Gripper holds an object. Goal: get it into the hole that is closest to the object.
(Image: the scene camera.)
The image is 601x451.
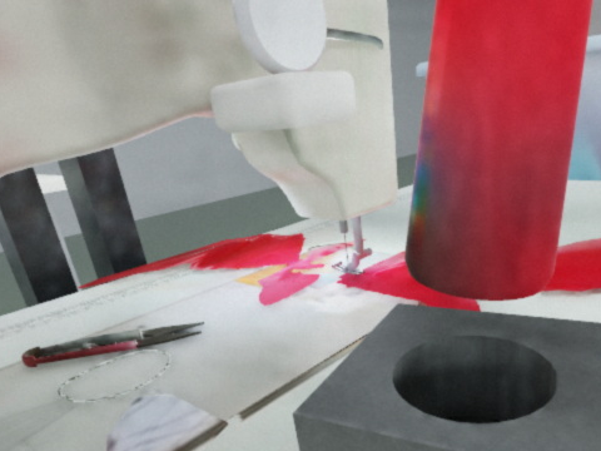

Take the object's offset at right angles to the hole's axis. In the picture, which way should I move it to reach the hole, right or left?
left
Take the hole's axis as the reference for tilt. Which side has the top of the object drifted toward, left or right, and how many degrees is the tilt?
Right, 7°
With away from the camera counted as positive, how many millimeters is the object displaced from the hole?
23.1 mm
